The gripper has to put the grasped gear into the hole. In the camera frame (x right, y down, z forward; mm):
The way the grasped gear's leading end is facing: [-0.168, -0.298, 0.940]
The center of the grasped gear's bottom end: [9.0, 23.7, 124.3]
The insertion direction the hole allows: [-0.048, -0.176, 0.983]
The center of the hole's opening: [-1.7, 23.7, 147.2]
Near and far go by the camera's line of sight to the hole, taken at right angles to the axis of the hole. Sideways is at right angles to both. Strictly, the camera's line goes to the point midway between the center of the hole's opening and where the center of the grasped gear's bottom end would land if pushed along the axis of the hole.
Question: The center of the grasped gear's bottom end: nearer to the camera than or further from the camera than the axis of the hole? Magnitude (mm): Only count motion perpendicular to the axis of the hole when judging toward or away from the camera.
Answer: nearer, 2.0 mm
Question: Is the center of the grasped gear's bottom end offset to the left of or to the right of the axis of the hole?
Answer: right
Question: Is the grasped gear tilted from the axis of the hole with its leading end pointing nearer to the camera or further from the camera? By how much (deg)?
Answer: nearer, 9 degrees
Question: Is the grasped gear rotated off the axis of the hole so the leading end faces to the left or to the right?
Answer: left
